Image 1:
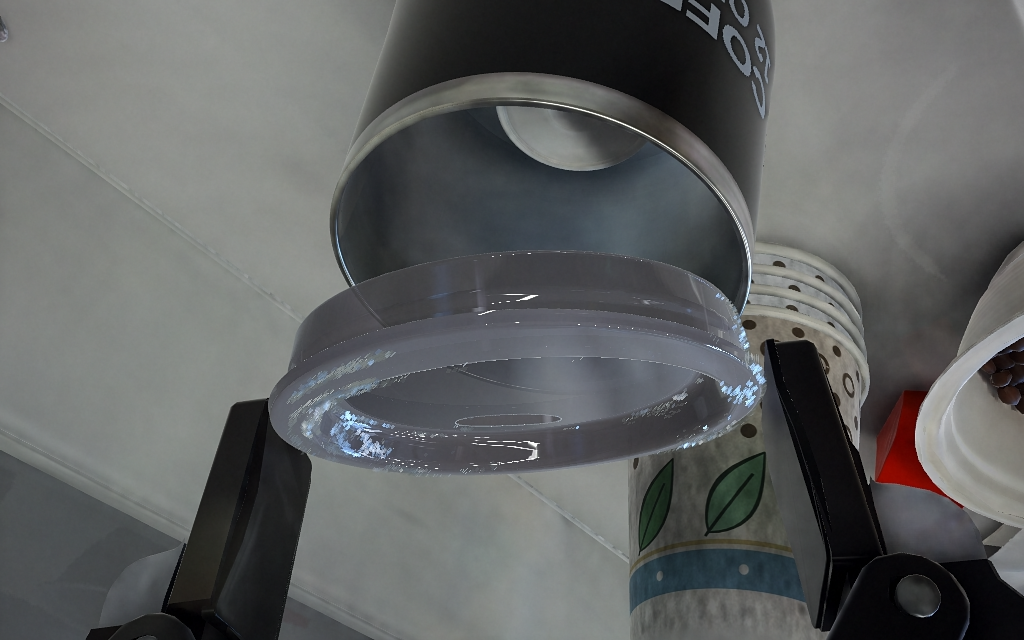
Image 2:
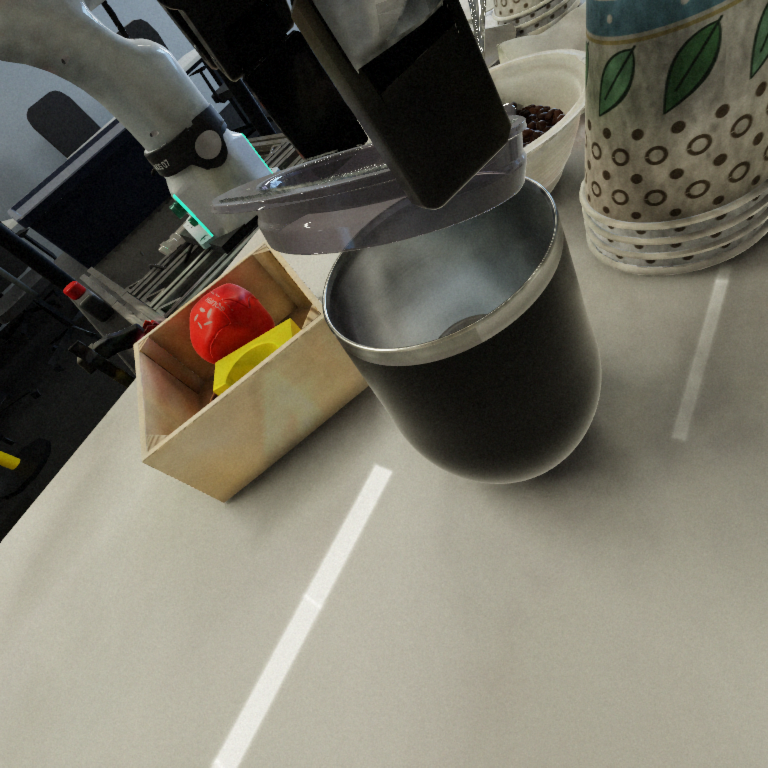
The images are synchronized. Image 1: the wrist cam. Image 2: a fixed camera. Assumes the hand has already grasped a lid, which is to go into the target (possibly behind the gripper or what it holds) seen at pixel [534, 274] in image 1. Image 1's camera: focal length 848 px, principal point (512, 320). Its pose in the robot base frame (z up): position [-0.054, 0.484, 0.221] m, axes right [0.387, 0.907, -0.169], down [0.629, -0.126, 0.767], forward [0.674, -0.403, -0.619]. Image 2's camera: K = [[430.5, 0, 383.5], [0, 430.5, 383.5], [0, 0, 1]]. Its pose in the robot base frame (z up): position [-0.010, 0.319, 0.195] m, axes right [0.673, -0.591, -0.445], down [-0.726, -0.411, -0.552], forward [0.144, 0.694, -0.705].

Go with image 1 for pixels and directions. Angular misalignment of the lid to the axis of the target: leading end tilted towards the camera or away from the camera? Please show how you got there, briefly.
If it were straight, the lid would be seen about 53° from end-on
It's seen about 70° from end-on
Its back end leans 70 - 53 = 17° away from the camera, so its leading end points towards the camera
Answer: towards

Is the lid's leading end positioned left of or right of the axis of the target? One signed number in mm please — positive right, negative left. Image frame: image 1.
-0.6

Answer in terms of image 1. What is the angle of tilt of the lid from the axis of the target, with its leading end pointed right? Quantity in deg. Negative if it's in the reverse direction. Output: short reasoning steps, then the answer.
Leading end at (516, 342)
10 mm back along its center line: (520, 398)
If it were straight, that would be at (506, 390)
The difference has a component of 15.7 px right
At about 6.08 px/mm, that's 15.7 / 6.08 = 2.6 mm
Its back end leans asin(2.6 / 10) = 15° that way, so its leading end points left
Answer: -15

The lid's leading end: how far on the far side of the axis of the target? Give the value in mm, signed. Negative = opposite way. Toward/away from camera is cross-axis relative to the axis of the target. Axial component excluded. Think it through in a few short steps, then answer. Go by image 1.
Image 1: leading end at (516, 342), target at (534, 274)
Image 2: leading end at (389, 209), target at (426, 252)
Let g be the gap along the axis, d the offset away from image 1's camera, and s the offset to the right in image 1
s ≈ -0.6 mm
In image 1 it looks 11.9 mm out along the axis: 0.75 g + 0.66 d = 11.9
In image 2 it looks -4.0 mm across the axis (right is positive): 1.0 d + 0.01 s = -4.0
Solving: g = 19.4 mm, d = -4.0 mm
Answer: -4.0

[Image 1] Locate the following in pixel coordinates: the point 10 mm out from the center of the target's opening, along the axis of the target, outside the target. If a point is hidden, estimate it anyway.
(525, 314)

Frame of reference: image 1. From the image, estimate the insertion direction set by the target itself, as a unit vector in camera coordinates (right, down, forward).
[0.17, -0.77, 0.62]

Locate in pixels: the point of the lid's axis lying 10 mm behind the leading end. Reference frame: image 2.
(382, 171)

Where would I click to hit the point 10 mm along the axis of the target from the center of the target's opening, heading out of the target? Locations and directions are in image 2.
(414, 227)

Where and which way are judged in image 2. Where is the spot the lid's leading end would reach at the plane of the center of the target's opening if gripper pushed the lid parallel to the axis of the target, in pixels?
(416, 259)

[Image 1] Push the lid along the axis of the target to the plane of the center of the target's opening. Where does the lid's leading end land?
(534, 259)

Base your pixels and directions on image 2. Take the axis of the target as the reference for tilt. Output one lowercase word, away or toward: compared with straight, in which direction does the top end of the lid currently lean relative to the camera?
away

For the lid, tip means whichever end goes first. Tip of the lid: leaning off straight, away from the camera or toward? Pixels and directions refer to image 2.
Toward
